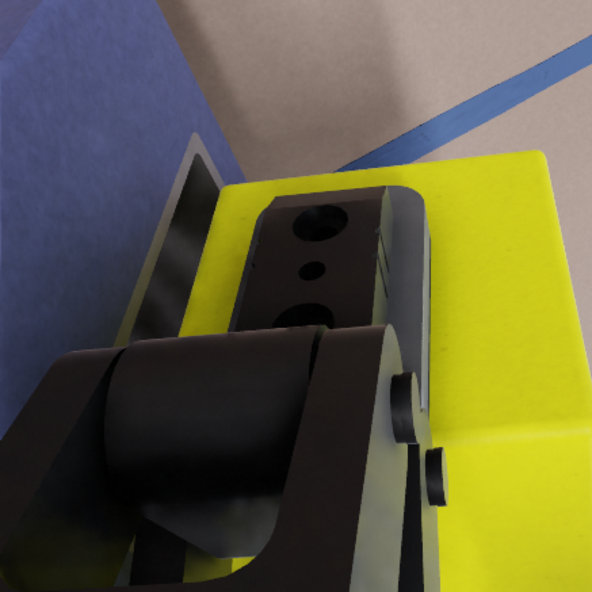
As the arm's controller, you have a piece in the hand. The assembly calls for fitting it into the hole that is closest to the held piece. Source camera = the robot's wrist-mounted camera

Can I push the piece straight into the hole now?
No. Swing the piece's back end 7° nearer to the camera, pivoting on its leading end. Roll it 6° anticlockwise, as seen from its back end. Move the piece 4.0 mm toward the top of the picture and 10.0 mm further from the camera. Then push it straight in.
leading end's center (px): (234,421)
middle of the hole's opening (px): (223,394)
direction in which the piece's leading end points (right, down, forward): [-0.99, 0.12, 0.06]
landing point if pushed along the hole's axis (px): (195,424)
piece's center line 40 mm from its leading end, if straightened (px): (508,395)
